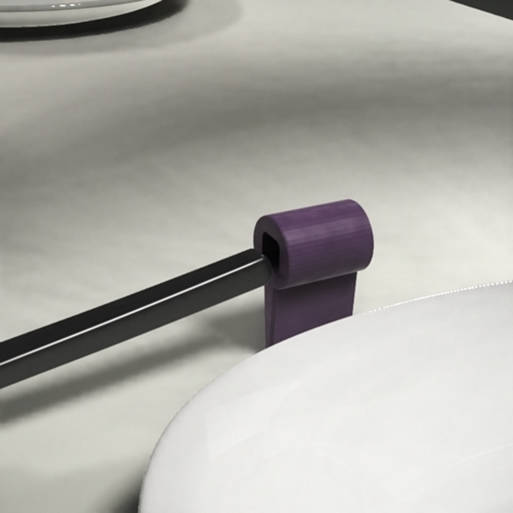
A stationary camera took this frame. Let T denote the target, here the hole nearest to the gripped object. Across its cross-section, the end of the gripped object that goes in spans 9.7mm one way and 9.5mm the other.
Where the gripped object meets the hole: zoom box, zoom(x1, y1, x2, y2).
zoom(130, 180, 310, 360)
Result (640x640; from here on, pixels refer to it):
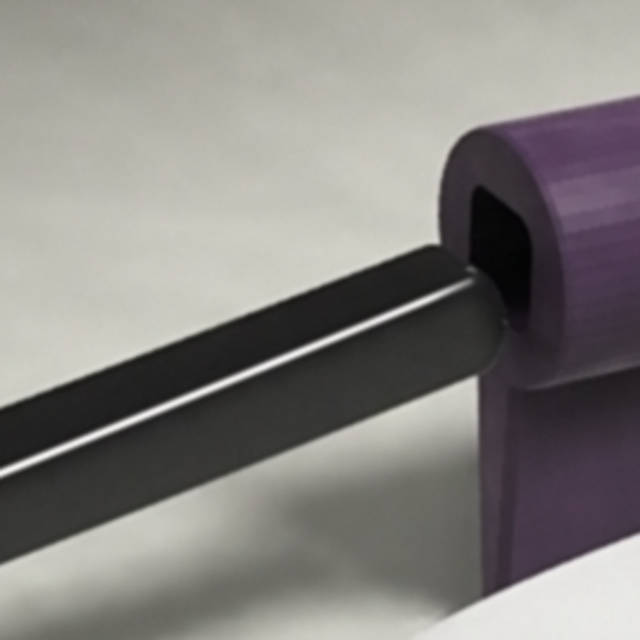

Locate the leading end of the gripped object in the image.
(484, 297)

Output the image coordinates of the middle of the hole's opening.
(499, 259)

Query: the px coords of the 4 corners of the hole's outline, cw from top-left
(471, 176), (533, 225), (529, 343), (468, 291)

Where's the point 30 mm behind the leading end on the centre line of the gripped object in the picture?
(162, 422)

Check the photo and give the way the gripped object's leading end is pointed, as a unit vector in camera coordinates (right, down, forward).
[0.85, -0.33, 0.41]

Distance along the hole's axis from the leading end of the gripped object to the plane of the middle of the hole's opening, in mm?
2.2 mm

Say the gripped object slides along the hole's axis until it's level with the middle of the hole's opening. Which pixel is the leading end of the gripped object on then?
(507, 292)

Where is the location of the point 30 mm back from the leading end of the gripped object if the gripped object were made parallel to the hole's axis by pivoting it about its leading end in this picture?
(149, 370)

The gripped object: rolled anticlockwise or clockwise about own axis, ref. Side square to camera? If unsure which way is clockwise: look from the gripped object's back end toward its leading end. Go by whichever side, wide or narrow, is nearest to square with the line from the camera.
Clockwise

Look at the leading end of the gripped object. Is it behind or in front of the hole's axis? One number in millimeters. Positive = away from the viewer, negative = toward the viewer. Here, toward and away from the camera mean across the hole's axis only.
-0.1

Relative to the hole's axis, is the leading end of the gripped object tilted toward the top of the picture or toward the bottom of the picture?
Up

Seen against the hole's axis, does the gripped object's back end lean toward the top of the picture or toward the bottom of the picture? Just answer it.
Down

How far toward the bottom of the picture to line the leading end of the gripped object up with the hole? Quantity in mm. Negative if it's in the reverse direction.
-2.8

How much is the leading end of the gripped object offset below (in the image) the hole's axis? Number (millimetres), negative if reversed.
2.8

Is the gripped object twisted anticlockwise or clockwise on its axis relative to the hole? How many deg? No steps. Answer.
Anticlockwise, 2 degrees

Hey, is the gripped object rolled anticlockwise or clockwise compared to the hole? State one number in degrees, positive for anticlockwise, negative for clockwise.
2
